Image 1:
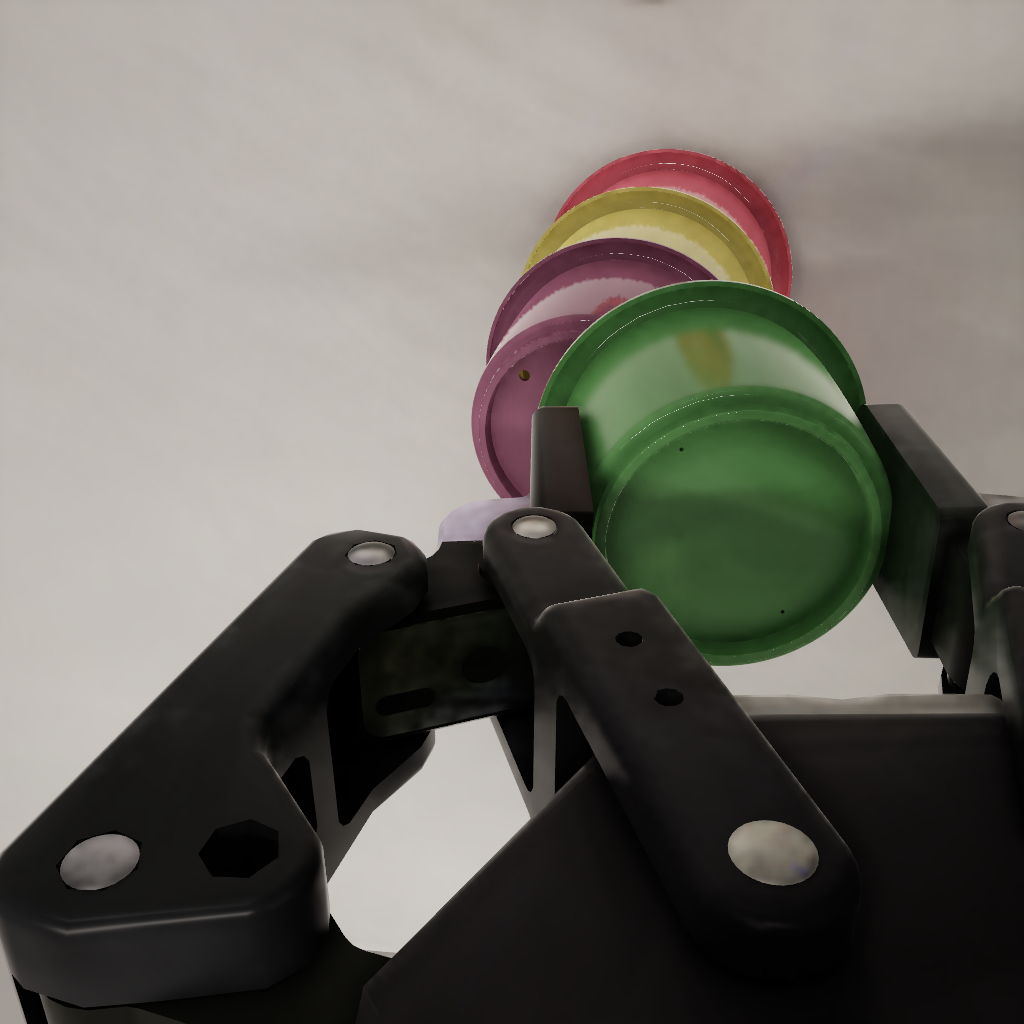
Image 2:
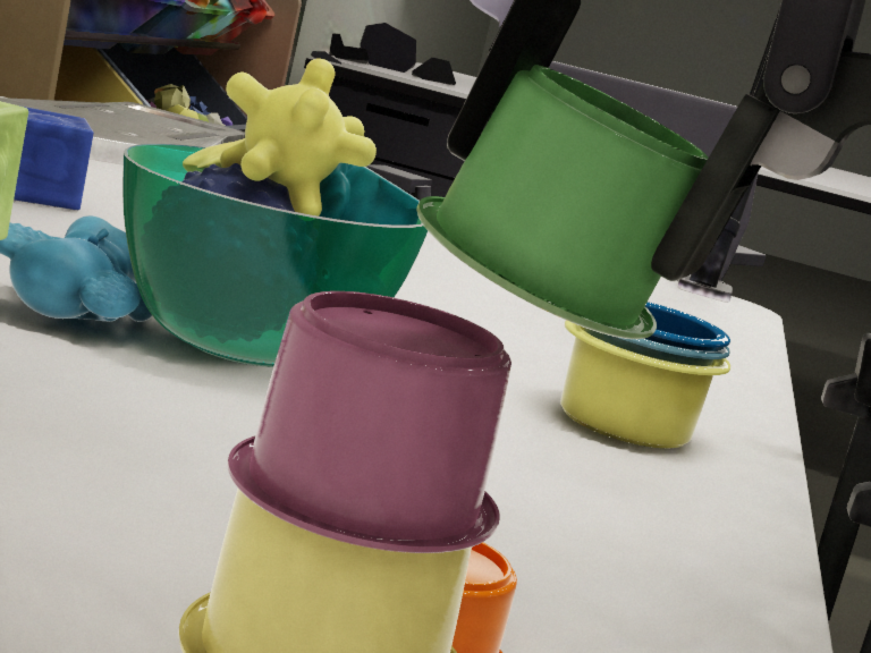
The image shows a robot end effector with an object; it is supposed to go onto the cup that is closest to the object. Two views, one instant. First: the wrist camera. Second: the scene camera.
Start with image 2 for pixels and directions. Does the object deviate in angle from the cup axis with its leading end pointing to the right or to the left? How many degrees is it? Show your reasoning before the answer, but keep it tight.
Leading end at x=533, y=271
30 mm back along its center line: x=604, y=142
If it were straight, that would be at x=570, y=128
The difference has a component of 35.2 px to the right
At about 5.01 px/mm, that's 35.2 / 5.01 = 7.0 mm
Its rear end leans asin(7.0 / 30) = 13° that way, so its leading end points to the left
Answer: left, 13 deg

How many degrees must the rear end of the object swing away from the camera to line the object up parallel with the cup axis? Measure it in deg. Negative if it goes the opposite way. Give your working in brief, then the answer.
If it were straight, the object would be seen about 80° from end-on
It's seen about 77° from end-on
Its rear end leans 80 - 77 = 3° nearer to the camera, so its leading end points further from the camera
Answer: +3

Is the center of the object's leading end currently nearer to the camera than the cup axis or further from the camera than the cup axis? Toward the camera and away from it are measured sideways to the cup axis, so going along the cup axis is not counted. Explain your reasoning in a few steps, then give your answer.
Image 2: leading end at x=533, y=271, cup at x=404, y=322
Image 1: leading end at x=697, y=440, cup at x=587, y=441
Let g be the gap along the axis, d the offset away from image 2's camera, and s the offset to the right in image 2
s ≈ 23.3 mm
In image 2 it looks 16.4 mm out along the axis: 0.97 g + 0.23 d - 0.01 s = 16.4
In image 1 it looks -7.9 mm out along the axis: 0.43 g - 0.69 d - 0.58 s = -7.9
Solving: g = 16.6 mm, d = 2.2 mm
Answer: further
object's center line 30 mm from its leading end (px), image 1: x=729, y=521
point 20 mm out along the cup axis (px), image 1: x=566, y=485
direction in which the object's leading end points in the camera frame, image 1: [0.00, -0.44, 0.90]
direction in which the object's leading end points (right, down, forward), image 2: [-0.45, 0.85, 0.29]
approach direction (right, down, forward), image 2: [-0.23, 0.95, 0.23]
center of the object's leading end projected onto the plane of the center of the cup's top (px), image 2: x=513, y=347
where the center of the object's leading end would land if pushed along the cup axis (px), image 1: x=706, y=405

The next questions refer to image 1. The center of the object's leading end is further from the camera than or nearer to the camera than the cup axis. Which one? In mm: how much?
nearer, 14.8 mm

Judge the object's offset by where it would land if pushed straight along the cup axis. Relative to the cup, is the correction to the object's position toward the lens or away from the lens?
Away from the lens
